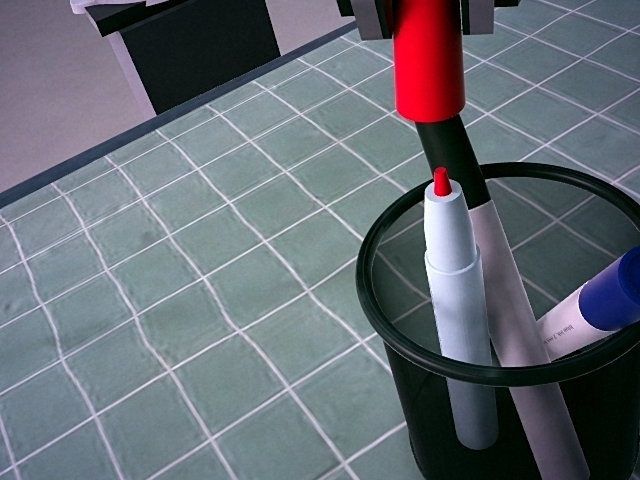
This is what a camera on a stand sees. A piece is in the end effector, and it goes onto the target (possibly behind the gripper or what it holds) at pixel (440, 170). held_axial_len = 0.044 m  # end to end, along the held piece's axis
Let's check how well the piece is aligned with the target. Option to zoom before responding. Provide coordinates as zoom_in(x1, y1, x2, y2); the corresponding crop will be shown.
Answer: zoom_in(300, 0, 570, 270)
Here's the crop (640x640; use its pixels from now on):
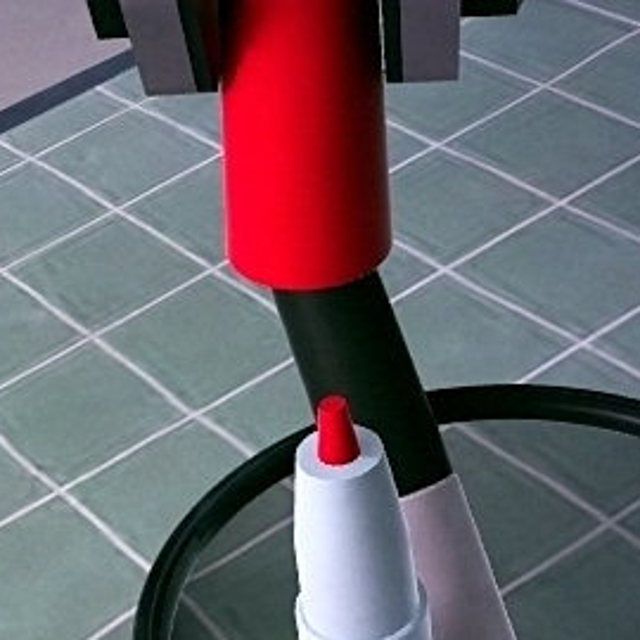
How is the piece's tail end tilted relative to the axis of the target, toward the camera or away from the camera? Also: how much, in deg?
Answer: Away, 1.5°
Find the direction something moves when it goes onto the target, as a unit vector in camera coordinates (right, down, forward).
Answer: [0.22, 0.72, 0.66]
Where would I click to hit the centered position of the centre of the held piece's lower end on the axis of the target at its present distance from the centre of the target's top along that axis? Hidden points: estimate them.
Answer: [309, 246]
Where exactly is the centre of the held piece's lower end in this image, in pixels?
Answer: [308, 246]
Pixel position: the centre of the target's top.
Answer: [332, 404]
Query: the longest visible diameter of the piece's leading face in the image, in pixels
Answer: 167 px
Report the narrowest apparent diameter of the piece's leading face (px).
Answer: 86 px
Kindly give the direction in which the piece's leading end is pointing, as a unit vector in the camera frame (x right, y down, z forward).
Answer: [0.14, 0.75, 0.65]
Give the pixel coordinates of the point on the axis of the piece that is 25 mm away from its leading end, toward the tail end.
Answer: [298, 16]
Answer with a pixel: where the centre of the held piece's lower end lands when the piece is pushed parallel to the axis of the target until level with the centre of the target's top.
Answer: [331, 404]
